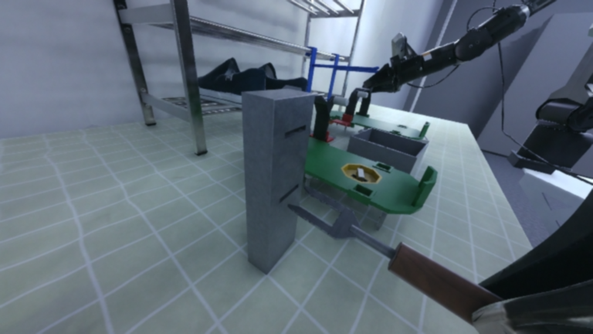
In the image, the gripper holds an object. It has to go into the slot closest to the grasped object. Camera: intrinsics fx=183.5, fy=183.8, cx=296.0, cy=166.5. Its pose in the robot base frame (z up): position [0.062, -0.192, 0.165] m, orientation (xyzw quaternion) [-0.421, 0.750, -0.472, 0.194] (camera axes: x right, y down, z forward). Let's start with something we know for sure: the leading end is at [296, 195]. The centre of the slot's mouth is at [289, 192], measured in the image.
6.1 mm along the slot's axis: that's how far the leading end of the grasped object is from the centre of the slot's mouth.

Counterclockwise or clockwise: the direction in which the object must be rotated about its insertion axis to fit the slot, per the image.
clockwise
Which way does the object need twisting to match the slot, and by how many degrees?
Clockwise, 21°
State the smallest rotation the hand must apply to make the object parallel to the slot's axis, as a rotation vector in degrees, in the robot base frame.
[-1, 2, 6]
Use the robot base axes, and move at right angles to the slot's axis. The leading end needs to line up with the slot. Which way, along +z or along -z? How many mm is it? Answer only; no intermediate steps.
0.0 mm
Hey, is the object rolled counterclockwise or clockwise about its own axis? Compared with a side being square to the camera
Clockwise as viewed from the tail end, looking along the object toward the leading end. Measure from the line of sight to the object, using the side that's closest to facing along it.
clockwise
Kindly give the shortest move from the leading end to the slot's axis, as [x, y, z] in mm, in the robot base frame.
[-0.1, 0.3, 0.0]
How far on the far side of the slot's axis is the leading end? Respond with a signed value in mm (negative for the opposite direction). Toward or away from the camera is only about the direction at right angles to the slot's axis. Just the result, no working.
0.2
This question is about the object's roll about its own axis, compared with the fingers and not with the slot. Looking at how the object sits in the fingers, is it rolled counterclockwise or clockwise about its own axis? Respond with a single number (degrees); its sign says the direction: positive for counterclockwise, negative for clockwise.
26
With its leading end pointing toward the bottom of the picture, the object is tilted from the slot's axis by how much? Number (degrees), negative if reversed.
-5
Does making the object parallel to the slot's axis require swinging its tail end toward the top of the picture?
yes
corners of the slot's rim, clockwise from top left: [280, 198], [298, 183], [297, 187], [279, 203]
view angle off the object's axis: 66 degrees
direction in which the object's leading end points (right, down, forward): [-0.78, -0.40, 0.48]
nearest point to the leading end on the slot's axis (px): [296, 195]
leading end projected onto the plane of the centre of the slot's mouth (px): [289, 192]
